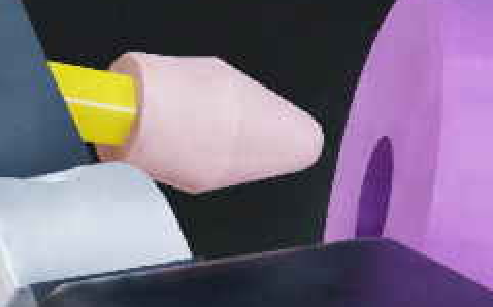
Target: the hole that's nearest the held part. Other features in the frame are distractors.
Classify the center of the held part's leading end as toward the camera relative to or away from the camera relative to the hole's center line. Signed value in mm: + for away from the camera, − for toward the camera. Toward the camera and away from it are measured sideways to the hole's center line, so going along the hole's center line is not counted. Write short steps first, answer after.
Leading end at [309, 143], hole at [373, 201]
Gap along the axis ≈ 9.9 mm
Pushed straight in, it lands at [401, 160]
Its miss has a component of 20.1 px toward the camera
Scale that way ≈ 2.16 px/mm
Offset = 20.1 / 2.16 = 9.3 mm
Final answer: -9.3

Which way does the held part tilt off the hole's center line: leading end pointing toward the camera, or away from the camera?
Away

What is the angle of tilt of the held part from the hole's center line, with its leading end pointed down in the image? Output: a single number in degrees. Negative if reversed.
-1

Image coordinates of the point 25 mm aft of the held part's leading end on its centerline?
[92, 106]

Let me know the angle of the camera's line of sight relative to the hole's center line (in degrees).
77°

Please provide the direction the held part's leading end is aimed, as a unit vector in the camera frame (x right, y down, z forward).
[0.86, 0.17, 0.48]

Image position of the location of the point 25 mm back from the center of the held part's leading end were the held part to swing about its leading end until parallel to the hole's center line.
[72, 97]
